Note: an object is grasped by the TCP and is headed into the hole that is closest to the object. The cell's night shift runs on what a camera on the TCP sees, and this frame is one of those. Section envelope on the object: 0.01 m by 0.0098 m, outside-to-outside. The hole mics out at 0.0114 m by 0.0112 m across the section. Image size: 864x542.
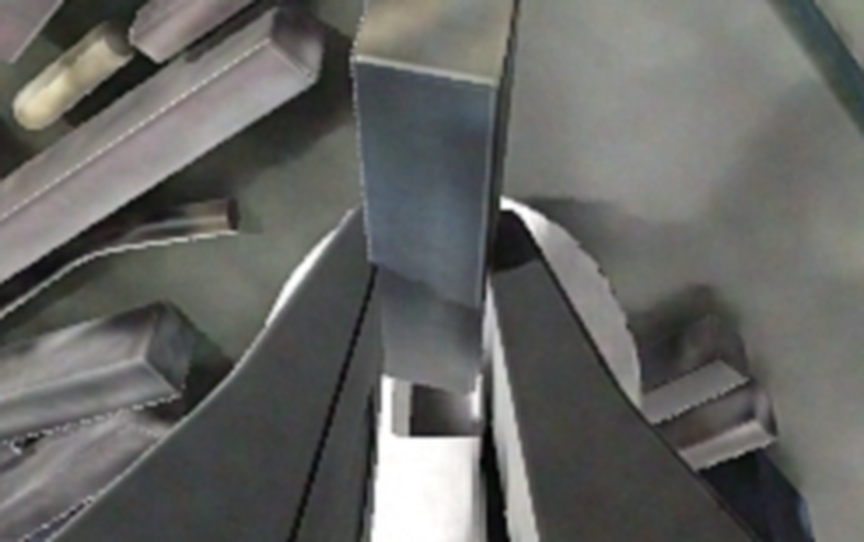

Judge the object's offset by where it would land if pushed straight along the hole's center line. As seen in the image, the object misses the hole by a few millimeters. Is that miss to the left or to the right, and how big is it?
To the right, 0.7 mm

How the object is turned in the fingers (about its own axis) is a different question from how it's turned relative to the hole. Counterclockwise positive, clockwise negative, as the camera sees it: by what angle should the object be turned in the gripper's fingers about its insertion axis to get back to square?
9°

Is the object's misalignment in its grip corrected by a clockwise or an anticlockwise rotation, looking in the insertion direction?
Anticlockwise

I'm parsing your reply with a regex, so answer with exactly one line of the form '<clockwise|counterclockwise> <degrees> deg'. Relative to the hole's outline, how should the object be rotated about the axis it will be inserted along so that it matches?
counterclockwise 9 deg

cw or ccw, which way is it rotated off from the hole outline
cw

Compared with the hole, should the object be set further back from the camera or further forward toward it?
Further back

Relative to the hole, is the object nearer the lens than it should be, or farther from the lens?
Nearer

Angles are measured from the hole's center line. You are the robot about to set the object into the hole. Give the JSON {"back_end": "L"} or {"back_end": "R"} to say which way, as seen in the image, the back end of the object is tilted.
{"back_end": "R"}

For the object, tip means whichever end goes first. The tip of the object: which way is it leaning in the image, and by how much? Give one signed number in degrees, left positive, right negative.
6°
